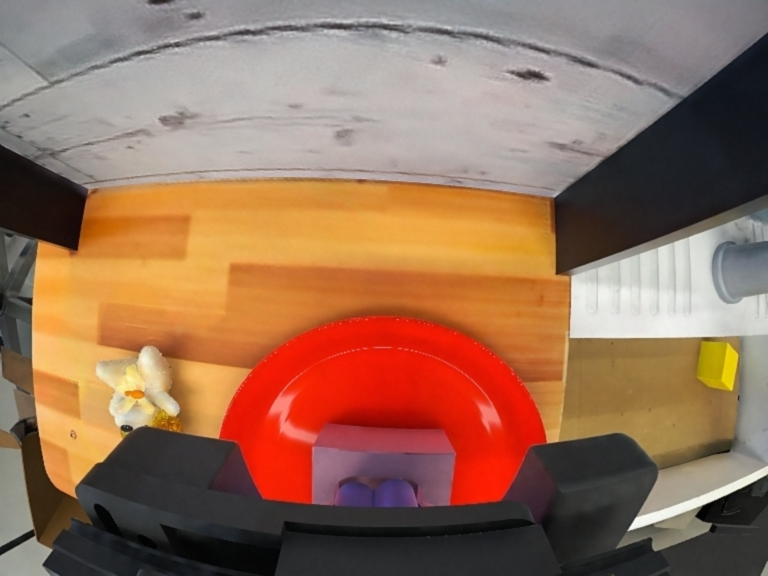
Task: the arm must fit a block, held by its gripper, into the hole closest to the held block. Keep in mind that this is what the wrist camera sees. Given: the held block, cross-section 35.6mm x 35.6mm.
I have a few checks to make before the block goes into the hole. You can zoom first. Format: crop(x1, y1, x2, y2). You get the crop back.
crop(300, 396, 480, 576)
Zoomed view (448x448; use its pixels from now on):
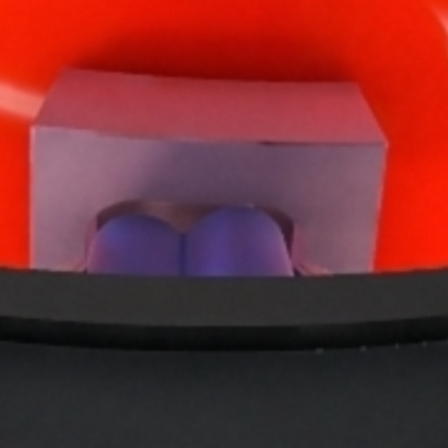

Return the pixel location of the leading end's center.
(191, 293)

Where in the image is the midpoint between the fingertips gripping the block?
(186, 282)

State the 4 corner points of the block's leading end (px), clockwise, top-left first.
(86, 215), (280, 200), (293, 360), (108, 374)

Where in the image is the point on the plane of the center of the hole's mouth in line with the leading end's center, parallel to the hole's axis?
(192, 285)

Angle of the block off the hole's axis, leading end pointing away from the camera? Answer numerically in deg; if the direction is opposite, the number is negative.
6

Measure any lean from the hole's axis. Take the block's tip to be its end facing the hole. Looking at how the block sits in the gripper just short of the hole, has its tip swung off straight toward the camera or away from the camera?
Its tip has swung 6° away from the camera.

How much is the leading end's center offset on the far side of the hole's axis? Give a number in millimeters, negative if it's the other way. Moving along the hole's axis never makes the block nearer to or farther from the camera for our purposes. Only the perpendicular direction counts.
-2

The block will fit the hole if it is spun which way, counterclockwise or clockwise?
clockwise

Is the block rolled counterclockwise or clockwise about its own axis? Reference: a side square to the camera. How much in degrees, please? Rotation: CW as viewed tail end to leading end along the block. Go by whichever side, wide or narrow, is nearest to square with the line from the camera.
5° counterclockwise
